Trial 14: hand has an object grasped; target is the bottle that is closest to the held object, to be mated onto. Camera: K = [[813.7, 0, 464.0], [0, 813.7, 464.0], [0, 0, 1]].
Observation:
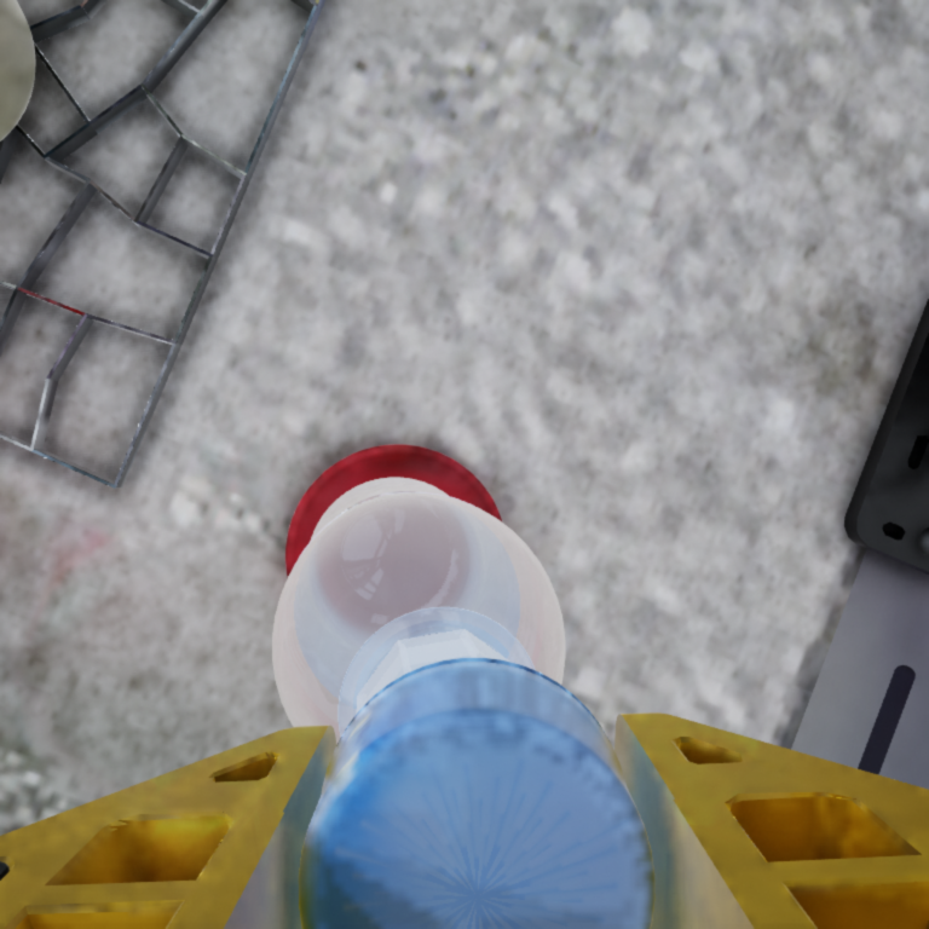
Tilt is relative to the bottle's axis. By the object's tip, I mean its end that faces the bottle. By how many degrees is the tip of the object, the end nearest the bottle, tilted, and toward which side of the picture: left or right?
6.5° to the right
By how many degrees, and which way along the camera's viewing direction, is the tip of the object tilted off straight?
2.8° away from the camera
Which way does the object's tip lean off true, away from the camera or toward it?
Away
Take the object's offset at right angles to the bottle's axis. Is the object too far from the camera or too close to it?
Too close to the camera, by 1.8 mm.
